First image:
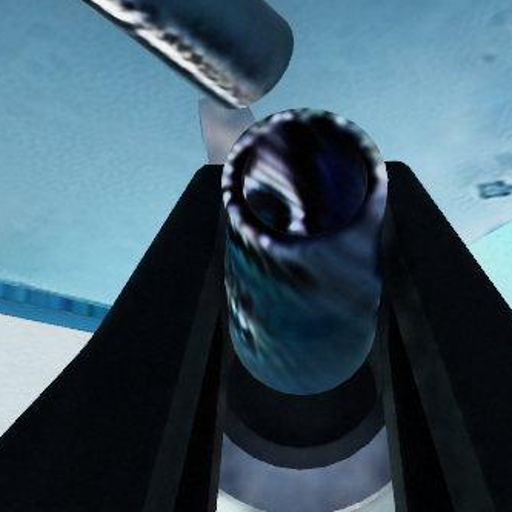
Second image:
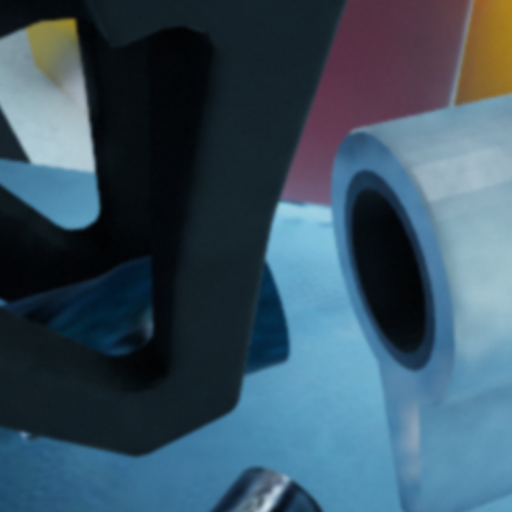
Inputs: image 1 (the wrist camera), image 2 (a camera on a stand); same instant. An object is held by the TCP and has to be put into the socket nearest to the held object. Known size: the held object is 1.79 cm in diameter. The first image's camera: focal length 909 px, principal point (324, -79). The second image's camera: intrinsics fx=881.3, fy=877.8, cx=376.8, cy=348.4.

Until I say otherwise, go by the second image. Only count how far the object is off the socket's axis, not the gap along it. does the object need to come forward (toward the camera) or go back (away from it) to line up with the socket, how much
back, 1.8 mm
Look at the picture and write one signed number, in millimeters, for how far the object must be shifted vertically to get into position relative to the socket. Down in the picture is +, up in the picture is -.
+1.4 mm
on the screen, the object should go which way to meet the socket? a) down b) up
a
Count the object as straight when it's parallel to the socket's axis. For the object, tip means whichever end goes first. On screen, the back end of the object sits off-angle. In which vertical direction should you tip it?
Up
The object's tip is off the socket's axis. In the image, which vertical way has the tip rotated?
Up
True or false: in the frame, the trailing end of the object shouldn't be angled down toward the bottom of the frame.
True
